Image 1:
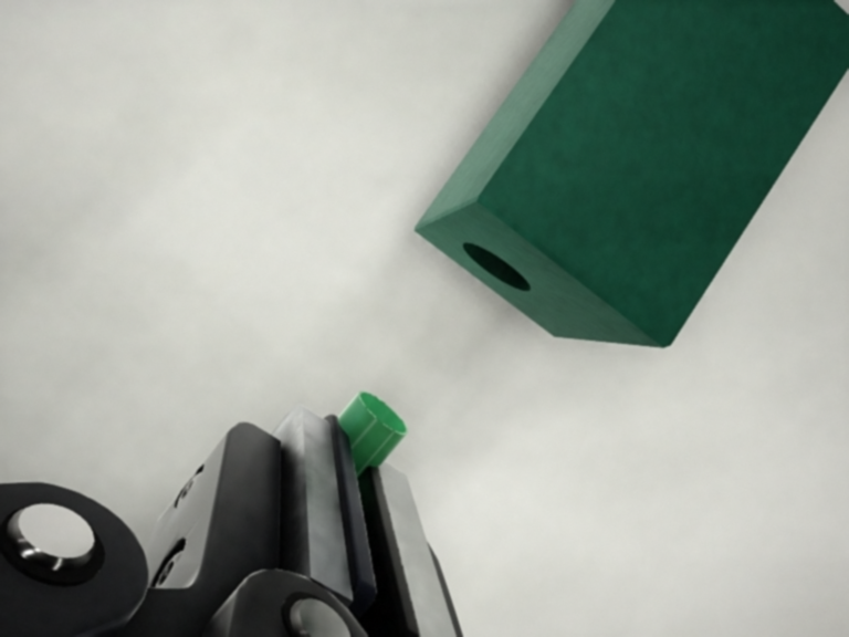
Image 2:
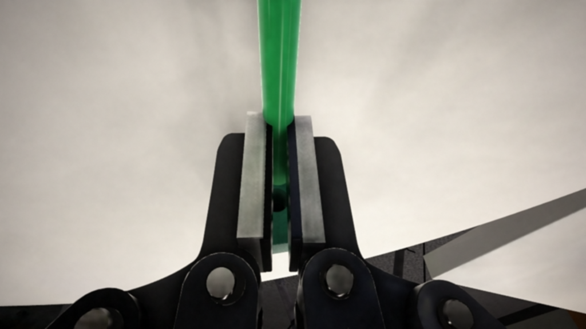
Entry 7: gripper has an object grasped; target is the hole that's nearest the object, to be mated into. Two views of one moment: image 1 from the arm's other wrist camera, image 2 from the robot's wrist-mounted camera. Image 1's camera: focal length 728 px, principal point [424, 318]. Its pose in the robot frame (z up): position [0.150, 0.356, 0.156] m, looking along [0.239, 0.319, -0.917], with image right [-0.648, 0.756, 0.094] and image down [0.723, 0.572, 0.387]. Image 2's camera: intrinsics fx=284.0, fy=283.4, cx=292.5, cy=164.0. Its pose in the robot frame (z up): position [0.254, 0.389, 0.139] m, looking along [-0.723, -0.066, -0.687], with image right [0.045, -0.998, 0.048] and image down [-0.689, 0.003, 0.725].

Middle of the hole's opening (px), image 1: [496, 267]
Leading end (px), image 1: [383, 412]
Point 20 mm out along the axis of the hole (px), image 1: [405, 399]
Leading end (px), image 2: [277, 175]
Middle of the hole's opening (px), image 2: [276, 199]
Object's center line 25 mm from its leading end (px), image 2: [279, 120]
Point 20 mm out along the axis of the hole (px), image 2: [276, 184]
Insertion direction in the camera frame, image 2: [-0.06, 0.37, 0.93]
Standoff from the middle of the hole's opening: 22.9 mm
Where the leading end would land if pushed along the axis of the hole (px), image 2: [277, 194]
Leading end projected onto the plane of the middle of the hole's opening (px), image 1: [485, 264]
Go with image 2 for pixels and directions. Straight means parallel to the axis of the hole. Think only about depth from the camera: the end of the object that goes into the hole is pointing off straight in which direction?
Toward the camera
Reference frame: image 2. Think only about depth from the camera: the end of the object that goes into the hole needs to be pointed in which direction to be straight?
Away from the camera
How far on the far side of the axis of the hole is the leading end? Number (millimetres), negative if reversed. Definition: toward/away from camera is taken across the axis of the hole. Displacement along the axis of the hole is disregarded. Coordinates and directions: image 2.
2.5
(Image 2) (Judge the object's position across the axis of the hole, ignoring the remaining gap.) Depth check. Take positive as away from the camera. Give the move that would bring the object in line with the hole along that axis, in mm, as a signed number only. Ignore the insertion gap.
-2.5
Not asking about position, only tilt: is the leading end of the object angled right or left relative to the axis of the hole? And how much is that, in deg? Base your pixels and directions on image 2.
0°
